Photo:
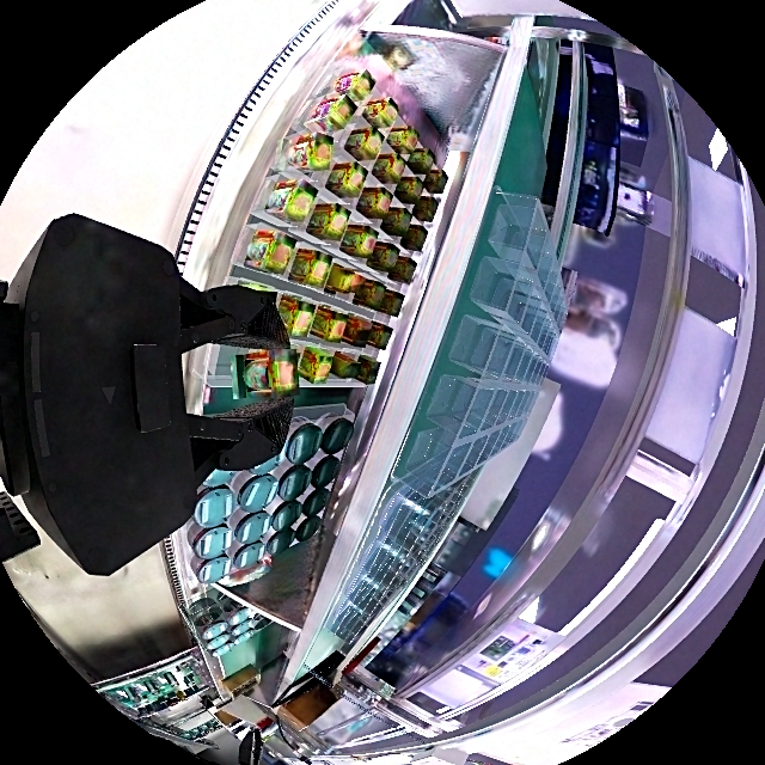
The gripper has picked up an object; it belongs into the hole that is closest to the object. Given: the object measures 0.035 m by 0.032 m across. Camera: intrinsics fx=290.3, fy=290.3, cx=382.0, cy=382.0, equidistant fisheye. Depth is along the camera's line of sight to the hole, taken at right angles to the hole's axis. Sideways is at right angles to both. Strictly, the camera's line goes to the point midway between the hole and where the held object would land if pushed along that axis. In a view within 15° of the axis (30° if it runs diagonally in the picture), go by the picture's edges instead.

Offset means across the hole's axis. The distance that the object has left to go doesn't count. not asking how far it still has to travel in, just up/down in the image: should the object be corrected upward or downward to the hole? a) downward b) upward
b
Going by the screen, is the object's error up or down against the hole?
The error is down on the screen.
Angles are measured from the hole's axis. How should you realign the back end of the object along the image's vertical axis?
Tilt it down
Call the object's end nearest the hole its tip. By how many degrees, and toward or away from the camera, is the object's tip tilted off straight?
13 degrees, away from the camera.
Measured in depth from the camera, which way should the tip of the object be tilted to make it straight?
Toward the camera
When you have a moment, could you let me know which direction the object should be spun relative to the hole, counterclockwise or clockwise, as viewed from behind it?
Clockwise
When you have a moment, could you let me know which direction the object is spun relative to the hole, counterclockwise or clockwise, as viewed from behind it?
Counterclockwise
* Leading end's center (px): (247,375)
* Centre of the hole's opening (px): (237,358)
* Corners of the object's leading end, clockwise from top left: (229,360), (261,358), (264,389), (232,394)
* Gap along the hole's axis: 31.1 mm
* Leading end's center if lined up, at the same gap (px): (254,371)
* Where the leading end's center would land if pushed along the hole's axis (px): (231,362)
